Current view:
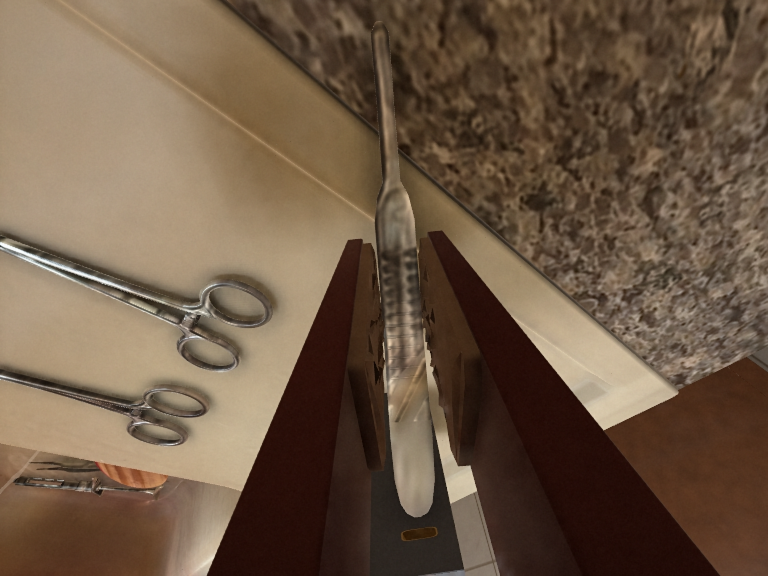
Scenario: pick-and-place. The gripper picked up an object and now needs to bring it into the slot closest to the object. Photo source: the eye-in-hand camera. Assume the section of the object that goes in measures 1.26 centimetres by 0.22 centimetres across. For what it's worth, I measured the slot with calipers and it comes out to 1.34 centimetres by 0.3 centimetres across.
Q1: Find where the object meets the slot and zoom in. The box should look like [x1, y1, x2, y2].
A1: [340, 406, 510, 576]
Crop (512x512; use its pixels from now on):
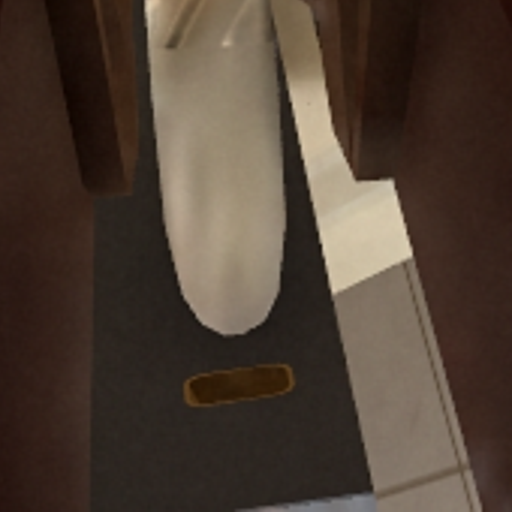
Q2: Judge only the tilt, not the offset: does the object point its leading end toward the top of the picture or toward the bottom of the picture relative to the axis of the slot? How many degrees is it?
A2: Down, 18°
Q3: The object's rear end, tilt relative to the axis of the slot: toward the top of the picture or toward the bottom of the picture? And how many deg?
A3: Up, 18°
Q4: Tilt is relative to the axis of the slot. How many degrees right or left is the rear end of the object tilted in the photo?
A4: 6° right.
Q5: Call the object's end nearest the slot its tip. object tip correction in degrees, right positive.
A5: 6
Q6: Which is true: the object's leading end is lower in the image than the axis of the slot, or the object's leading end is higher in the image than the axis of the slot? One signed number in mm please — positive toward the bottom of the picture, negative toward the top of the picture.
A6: +2
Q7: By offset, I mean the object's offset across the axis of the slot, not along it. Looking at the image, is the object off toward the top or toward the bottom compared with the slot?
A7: It's off toward the bottom of the image.
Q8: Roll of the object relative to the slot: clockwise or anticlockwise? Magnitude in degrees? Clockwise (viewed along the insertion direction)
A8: Clockwise, 3°
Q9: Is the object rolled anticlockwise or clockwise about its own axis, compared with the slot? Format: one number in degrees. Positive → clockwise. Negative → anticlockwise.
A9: +3
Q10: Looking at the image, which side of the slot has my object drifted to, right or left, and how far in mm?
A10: Right, 3 mm
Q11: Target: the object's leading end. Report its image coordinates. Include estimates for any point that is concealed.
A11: [233, 329]
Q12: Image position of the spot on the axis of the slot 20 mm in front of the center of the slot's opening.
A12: [216, 336]
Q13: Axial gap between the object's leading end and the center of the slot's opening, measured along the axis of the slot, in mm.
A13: Hard to tell from nearly end-on: about 18 to 34 mm. A look from the side would settle it.
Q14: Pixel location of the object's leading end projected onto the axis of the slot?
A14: [203, 309]
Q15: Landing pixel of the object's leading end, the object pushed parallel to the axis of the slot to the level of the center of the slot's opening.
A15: [264, 402]
